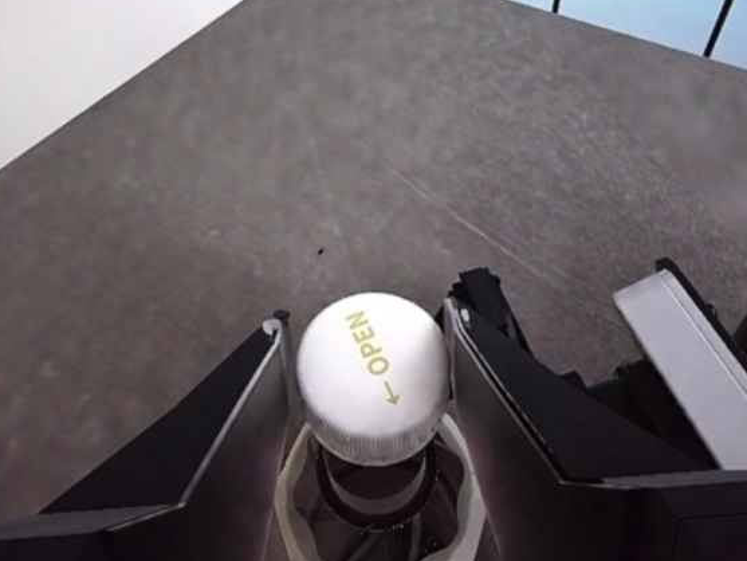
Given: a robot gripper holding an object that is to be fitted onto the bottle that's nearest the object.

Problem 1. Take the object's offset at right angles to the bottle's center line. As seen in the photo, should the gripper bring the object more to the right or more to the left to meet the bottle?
It should bring it more to the left.
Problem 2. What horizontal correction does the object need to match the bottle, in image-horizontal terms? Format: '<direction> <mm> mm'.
left 1.6 mm
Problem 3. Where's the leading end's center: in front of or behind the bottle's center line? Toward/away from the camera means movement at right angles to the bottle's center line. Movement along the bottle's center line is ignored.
behind
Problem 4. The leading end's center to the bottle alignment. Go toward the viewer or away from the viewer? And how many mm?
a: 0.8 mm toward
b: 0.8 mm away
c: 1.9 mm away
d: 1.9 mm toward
d
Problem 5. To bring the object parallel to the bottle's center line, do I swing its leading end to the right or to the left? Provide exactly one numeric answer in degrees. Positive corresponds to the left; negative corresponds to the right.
-1
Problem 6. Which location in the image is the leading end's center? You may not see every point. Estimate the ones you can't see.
[374, 390]
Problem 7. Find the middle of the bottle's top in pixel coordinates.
[374, 442]
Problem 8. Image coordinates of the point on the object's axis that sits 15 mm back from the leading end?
[372, 357]
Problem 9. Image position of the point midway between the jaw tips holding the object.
[370, 329]
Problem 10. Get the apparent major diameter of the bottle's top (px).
108 px
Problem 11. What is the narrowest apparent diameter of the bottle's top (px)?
103 px
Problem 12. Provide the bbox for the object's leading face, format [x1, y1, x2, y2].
[303, 326, 446, 466]
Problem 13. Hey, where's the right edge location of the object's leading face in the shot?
[445, 380]
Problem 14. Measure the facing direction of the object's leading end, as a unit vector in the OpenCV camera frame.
[0.04, 0.68, 0.74]
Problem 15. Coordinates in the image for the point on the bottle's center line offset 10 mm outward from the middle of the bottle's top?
[371, 427]
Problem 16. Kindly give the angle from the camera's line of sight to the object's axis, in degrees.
23 degrees
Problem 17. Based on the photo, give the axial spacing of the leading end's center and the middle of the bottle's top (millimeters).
25.0 mm
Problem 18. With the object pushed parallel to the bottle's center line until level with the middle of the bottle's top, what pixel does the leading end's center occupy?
[379, 433]
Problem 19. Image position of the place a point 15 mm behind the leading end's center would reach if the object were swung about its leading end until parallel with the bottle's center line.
[370, 358]
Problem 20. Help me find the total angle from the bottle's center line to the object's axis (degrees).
1 degree
